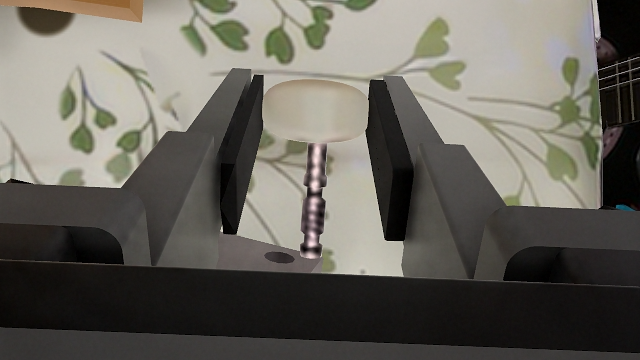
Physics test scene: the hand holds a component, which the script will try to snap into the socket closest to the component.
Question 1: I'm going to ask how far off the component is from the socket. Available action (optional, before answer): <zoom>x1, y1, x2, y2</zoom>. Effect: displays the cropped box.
<zoom>210, 150, 410, 350</zoom>
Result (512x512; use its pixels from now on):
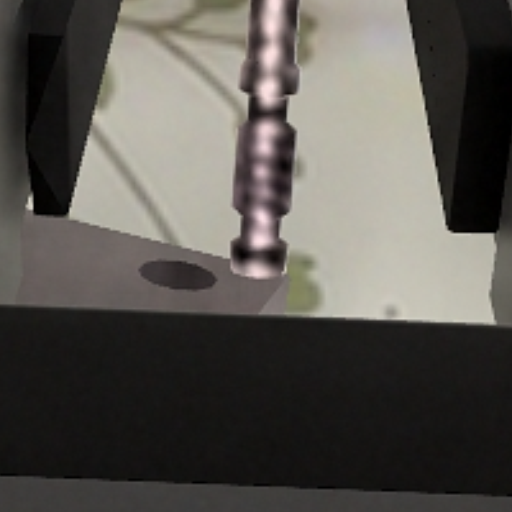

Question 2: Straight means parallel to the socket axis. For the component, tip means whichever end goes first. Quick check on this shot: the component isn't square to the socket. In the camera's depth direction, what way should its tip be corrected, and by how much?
Away from the camera, 4°

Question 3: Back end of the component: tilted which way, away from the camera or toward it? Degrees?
Away from the camera, 4°

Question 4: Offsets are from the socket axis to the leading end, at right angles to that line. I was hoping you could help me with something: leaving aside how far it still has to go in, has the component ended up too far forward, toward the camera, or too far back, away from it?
forward

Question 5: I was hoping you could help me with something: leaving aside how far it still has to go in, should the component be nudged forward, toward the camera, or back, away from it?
back

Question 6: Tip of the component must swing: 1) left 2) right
1

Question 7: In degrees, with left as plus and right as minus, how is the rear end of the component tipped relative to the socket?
+6°

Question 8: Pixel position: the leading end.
[258, 269]

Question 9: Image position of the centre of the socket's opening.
[177, 274]

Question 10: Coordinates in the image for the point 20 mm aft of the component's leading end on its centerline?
[270, 47]

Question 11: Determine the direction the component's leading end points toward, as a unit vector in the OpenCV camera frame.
[-0.05, 0.99, 0.16]

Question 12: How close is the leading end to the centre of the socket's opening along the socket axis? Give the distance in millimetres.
3.7 mm

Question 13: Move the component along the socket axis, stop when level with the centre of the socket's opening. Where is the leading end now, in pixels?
[251, 308]

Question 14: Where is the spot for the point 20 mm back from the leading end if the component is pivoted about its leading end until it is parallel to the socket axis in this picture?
[295, 53]
